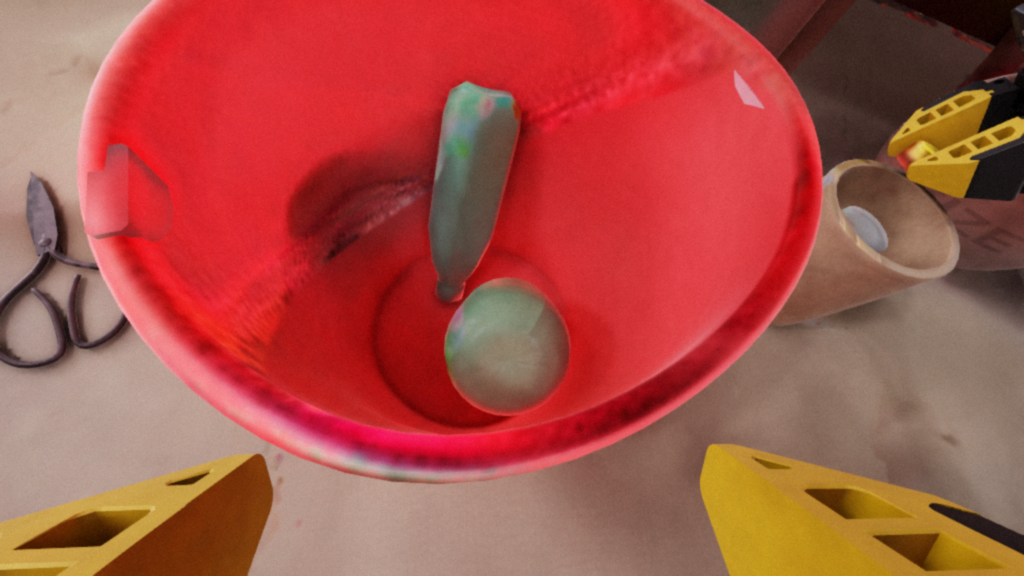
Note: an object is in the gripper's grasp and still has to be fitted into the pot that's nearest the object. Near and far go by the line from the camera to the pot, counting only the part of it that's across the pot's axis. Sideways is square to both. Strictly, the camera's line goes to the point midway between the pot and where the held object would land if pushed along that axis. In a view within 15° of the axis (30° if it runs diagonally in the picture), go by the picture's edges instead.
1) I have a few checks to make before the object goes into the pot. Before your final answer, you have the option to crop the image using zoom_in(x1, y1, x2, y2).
zoom_in(770, 100, 1010, 340)
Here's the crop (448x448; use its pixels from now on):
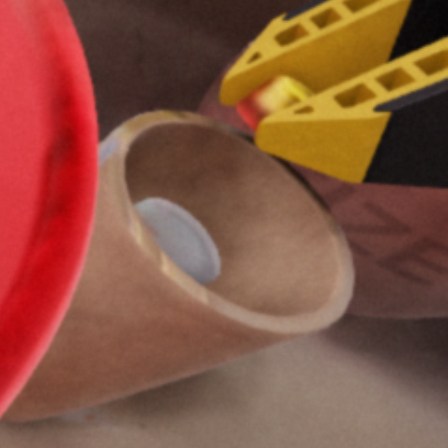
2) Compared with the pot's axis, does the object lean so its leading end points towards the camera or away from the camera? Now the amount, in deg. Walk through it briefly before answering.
Leading end at [263, 125]
10 mm back along its center line: [288, 108]
If it were straight, that would be at [286, 110]
The difference has a component of 2.9 px away from the camera
At about 1.31 px/mm, that's 2.9 / 1.31 = 2.2 mm
Its tail end leans asin(2.2 / 10) = 13° that way, so its leading end points towards the camera
Final answer: 13° towards
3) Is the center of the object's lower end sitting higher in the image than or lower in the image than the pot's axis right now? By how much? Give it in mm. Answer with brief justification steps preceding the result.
Leading end at [263, 125], pot at [232, 213]
Gap along the axis ≈ 28.6 mm
Pushed straight in, it lands at [202, 164]
Its miss has a component of 59.0 px up in the image
Scale that way ≈ 2.18 px/mm
Offset = 59.0 / 2.18 = 27.1 mm
Final answer: 27.1 mm higher
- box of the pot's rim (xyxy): [125, 121, 340, 316]
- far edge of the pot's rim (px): [291, 176]
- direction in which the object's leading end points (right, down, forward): [-0.33, 0.50, 0.80]
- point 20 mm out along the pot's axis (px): [276, 188]
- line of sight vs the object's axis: 77°
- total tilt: 13°
